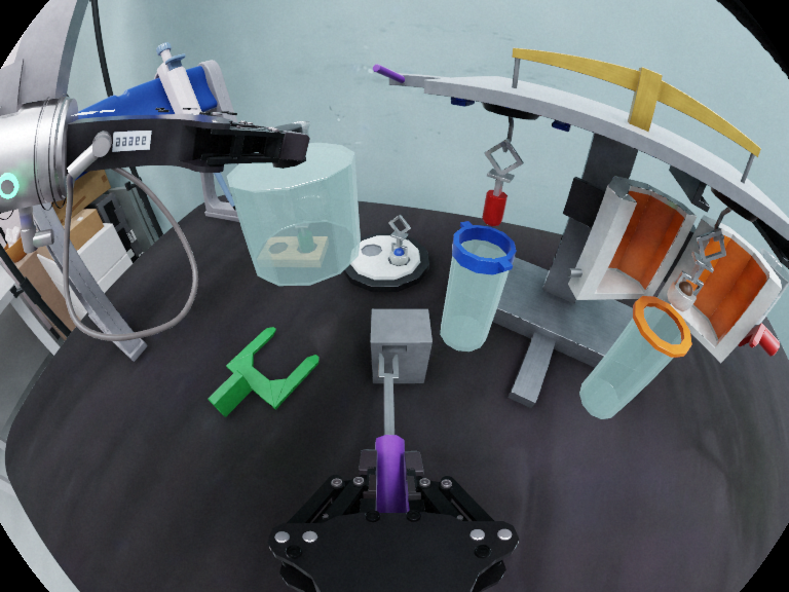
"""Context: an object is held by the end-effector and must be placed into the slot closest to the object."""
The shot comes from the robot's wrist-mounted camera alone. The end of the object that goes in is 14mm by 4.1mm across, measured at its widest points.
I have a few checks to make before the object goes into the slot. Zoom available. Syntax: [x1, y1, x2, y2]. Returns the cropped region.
[320, 320, 440, 440]
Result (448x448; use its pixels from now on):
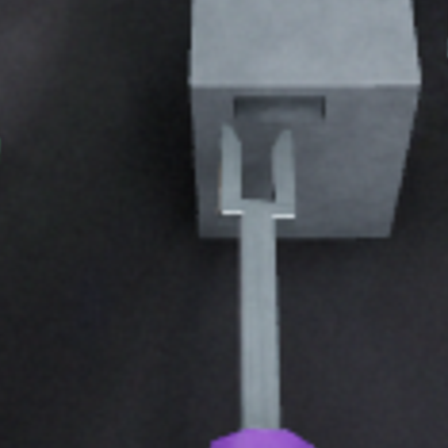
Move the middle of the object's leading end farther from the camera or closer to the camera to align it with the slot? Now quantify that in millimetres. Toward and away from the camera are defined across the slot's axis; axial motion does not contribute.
1.5 mm closer
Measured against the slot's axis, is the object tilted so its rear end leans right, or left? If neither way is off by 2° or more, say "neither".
neither
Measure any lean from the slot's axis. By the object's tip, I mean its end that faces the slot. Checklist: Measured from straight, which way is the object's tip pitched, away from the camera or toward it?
The tip is pitched 8° away from the camera.
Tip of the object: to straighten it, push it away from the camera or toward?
Toward
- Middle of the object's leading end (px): [255, 133]
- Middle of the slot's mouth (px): [279, 109]
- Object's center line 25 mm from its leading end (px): [256, 234]
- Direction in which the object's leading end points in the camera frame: [-0.02, -0.59, 0.81]
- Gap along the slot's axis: 4.7 mm
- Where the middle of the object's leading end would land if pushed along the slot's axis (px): [255, 113]
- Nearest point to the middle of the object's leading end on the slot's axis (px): [279, 128]
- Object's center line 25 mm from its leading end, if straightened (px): [256, 245]
